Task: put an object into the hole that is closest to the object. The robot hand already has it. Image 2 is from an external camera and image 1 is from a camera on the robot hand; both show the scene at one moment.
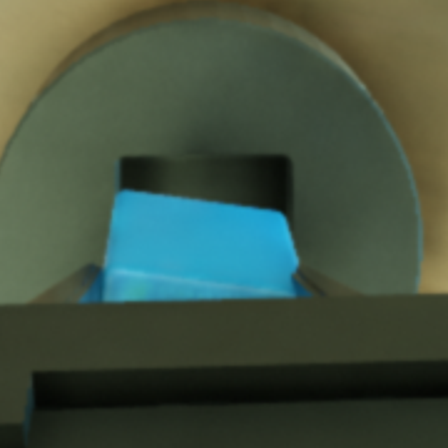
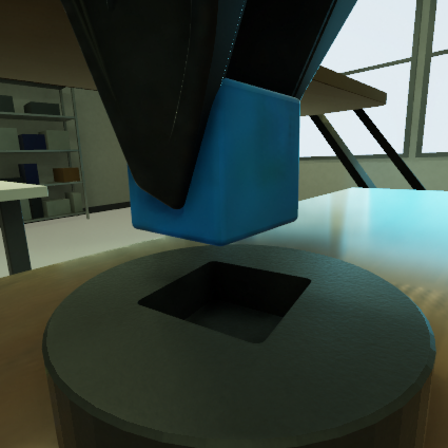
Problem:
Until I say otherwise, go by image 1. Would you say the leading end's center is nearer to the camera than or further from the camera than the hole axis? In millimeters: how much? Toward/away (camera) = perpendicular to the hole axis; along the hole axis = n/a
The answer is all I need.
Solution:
1 mm nearer

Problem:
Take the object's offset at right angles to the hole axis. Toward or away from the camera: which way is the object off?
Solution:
Toward the camera

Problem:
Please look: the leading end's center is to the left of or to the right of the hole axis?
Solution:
left

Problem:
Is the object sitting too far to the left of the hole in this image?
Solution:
Yes

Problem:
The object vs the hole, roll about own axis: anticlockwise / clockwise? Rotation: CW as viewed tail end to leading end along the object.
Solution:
clockwise

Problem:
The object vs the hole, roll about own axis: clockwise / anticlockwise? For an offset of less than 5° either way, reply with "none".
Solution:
clockwise

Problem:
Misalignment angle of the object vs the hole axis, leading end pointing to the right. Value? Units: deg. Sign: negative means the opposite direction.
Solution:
-1.0
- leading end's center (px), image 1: (189, 282)
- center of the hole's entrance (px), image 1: (203, 243)
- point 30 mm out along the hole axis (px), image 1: (207, 330)
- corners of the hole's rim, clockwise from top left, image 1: (114, 156), (292, 154), (293, 331), (113, 334)
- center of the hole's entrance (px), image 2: (229, 290)
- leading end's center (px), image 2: (216, 225)
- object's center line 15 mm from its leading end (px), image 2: (214, 161)
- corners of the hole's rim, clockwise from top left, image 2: (133, 303), (212, 260), (313, 279), (260, 346)
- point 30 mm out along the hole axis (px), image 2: (225, 172)
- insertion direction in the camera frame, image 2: [0.04, 0.98, 0.20]
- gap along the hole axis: 18 mm
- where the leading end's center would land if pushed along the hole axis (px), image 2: (218, 293)
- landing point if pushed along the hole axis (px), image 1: (189, 236)

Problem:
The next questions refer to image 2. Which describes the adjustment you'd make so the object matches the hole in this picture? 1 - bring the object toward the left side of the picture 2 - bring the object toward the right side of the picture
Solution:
2
